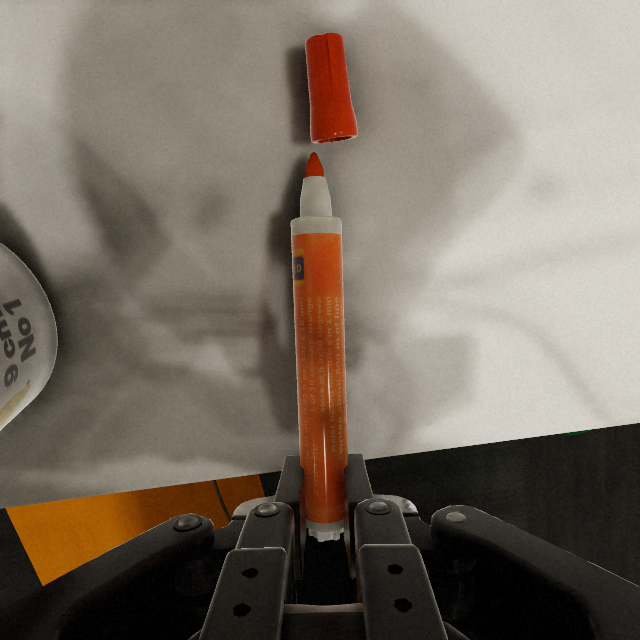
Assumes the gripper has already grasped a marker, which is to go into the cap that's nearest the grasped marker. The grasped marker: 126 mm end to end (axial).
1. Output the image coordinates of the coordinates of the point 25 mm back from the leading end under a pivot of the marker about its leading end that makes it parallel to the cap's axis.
[323, 230]

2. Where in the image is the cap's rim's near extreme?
[334, 137]

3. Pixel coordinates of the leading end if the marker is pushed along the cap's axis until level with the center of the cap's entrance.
[312, 143]

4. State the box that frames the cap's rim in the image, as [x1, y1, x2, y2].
[316, 136, 352, 142]

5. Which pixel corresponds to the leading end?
[313, 151]

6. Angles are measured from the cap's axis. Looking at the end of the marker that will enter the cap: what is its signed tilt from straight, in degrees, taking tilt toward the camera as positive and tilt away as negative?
-13.5°

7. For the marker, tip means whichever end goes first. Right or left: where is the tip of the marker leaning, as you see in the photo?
right

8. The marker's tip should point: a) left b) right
a

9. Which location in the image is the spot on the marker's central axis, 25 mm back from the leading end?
[316, 230]

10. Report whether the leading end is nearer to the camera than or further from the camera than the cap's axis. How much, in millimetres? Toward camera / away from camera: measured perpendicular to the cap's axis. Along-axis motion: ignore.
Can't tell exactly from this view: somewhere between 1.0 mm further and 13.0 mm further. A closer look or another angle would help.

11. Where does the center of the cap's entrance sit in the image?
[334, 139]

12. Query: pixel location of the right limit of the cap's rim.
[352, 137]
